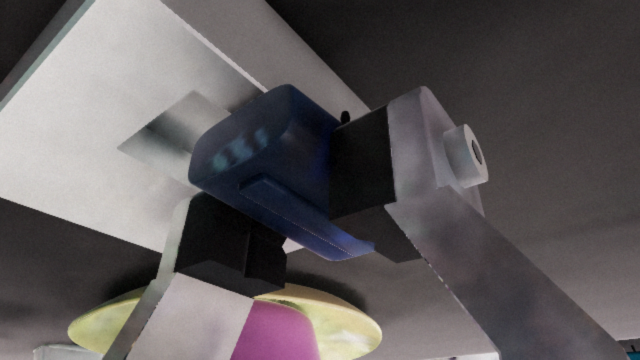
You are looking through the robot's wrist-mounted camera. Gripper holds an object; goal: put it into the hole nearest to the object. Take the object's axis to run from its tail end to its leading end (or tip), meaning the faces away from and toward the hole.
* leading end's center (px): (316, 158)
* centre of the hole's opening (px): (237, 170)
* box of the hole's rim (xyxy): [112, 84, 343, 222]
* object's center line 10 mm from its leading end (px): (316, 204)
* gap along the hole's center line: 2.5 mm
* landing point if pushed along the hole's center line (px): (316, 148)

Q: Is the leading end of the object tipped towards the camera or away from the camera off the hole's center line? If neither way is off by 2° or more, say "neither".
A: neither

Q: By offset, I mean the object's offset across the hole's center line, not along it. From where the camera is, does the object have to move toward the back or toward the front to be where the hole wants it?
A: back

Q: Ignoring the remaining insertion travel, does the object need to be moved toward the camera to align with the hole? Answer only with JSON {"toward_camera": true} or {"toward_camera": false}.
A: {"toward_camera": false}

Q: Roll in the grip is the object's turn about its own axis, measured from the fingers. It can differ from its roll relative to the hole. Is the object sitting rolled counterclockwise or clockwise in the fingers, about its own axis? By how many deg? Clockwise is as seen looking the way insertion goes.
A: 0°

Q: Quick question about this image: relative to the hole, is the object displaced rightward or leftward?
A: It's displaced rightward.
